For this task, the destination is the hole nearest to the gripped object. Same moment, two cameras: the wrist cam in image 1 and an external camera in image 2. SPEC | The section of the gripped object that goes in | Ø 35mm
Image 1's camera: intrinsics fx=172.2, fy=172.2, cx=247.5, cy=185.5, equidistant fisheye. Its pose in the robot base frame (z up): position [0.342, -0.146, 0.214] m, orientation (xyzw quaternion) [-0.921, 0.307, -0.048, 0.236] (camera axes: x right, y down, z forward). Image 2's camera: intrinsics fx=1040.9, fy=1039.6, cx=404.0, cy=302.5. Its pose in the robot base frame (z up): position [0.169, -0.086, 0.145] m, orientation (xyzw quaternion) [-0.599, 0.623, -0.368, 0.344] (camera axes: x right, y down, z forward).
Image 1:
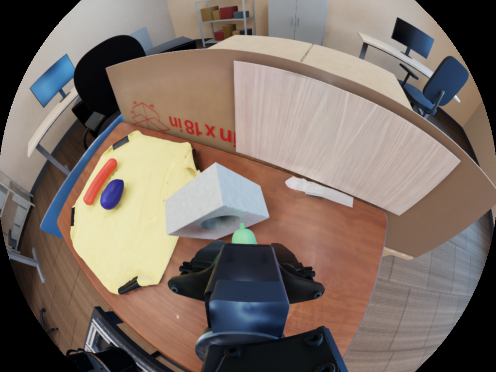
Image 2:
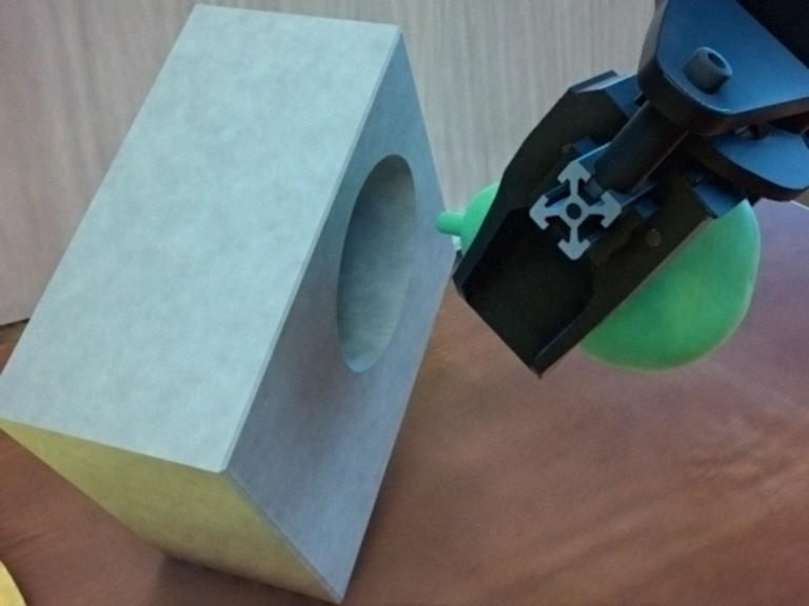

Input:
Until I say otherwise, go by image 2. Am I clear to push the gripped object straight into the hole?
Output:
No. Swing the gripped object's tail end 7 deg to the far side, pivoting on its leading end. Move the gripped object 9.7 mm toward the bottom of the picture and 17.5 mm to the near side. Then push it straight in.
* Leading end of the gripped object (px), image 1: (241, 223)
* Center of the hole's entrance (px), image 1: (220, 223)
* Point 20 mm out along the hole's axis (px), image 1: (224, 243)
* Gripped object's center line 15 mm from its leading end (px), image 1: (243, 238)
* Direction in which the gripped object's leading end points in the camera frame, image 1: [-0.11, -0.86, 0.50]
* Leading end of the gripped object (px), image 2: (438, 221)
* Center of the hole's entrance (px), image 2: (379, 263)
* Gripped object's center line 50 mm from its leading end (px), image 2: (691, 268)
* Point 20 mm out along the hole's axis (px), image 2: (484, 281)
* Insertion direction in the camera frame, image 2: [-0.94, -0.18, 0.29]
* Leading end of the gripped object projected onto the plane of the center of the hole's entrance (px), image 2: (416, 217)
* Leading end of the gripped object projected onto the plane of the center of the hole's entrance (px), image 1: (240, 218)

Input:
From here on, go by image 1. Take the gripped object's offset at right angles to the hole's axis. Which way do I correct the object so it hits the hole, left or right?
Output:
left

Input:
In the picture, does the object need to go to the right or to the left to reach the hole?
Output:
It needs to go to the left.
